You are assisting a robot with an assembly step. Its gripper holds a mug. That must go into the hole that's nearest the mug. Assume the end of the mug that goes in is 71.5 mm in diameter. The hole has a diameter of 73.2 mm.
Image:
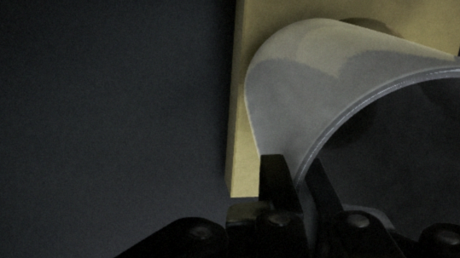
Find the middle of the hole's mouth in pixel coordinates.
(347,88)
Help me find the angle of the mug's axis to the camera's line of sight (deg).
22.5
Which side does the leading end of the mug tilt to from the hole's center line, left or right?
right
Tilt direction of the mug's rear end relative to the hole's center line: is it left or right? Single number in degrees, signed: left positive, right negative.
+2.1
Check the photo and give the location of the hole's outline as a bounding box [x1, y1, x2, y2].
[277, 17, 416, 151]
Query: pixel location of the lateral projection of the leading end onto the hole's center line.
(350,91)
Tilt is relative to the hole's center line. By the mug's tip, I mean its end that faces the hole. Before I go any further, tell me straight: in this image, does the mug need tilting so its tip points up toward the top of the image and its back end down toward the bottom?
Yes
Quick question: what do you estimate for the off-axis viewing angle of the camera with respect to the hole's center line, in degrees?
28.8
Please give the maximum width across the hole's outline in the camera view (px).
147
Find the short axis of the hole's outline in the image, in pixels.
124
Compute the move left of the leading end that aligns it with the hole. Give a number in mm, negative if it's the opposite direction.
-21
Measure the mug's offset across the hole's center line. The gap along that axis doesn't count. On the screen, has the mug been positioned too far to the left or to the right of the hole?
It has been positioned too far to the left.
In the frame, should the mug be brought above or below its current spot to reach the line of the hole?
Below
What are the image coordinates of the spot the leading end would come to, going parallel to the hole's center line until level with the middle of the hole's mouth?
(308,83)
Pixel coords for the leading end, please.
(311,86)
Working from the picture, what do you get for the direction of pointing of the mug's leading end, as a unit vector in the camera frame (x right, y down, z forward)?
[-0.06, -0.39, 0.92]
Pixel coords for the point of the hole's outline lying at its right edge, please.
(415,86)
